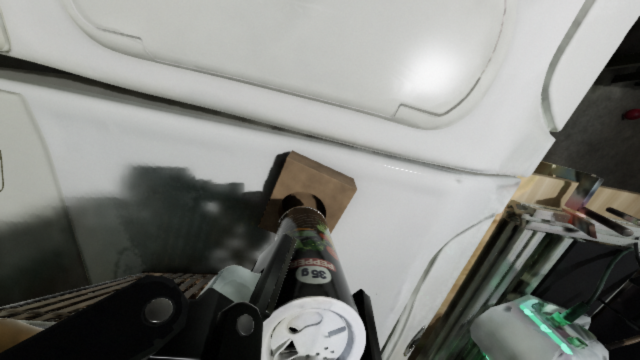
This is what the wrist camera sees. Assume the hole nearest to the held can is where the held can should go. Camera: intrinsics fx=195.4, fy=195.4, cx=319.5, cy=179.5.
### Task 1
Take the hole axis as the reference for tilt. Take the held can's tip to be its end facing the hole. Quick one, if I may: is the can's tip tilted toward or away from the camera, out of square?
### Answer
Away
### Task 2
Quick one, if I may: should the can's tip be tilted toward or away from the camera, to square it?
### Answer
Toward
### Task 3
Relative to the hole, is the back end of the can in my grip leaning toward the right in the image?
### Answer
Yes
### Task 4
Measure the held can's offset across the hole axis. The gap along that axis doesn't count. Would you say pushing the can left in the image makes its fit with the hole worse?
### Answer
No
